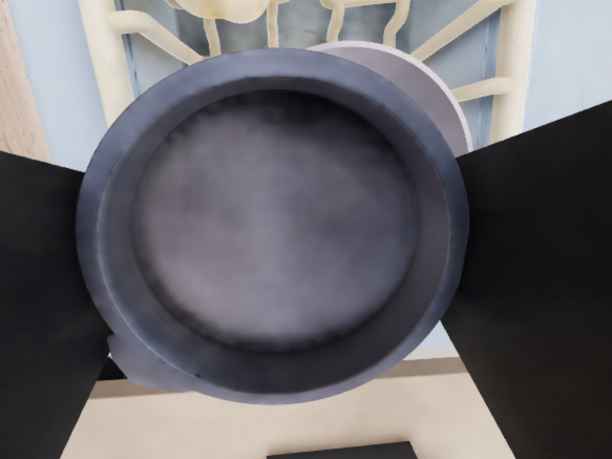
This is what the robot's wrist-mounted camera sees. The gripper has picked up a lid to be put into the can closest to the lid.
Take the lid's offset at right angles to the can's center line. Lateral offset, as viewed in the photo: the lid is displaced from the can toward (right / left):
Left

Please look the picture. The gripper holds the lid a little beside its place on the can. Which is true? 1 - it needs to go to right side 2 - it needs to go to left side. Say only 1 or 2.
1

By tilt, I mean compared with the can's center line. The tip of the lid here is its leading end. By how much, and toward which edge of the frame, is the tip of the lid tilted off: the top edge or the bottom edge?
5.3° toward the top edge

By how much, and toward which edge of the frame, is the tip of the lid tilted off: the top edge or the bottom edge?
5.3° toward the top edge

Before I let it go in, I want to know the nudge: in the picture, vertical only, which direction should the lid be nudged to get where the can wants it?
Up

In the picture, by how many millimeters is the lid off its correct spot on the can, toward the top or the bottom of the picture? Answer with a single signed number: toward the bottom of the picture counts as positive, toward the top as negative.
+9.4 mm

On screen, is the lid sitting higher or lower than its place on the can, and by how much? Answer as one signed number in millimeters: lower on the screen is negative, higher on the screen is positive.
-9.4 mm
